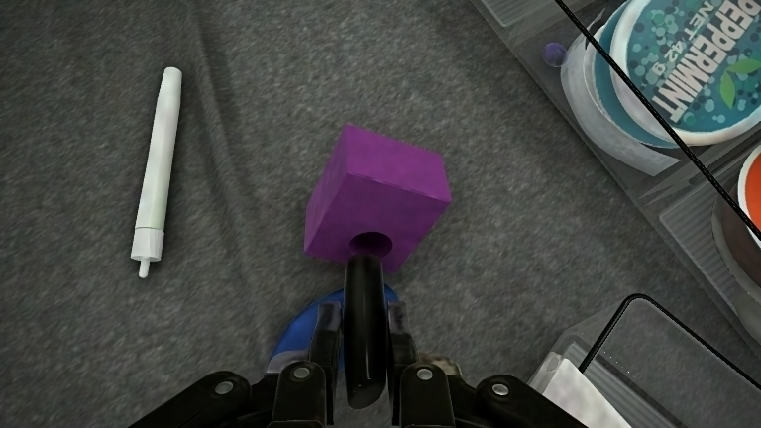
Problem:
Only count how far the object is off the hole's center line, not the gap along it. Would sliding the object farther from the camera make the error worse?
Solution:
Yes
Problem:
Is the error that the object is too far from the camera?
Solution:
Yes
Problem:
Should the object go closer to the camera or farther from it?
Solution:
Closer
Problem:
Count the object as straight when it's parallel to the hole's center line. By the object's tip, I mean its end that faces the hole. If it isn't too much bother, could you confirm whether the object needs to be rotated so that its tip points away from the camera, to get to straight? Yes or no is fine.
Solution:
Yes
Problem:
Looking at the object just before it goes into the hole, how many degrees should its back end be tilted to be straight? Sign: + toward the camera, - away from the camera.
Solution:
+5°
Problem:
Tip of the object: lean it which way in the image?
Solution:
Left
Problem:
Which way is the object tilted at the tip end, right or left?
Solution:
Right
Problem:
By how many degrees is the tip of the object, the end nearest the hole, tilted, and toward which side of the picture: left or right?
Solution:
2° to the right
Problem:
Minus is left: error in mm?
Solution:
-2.9 mm
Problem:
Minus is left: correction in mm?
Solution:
2.9 mm
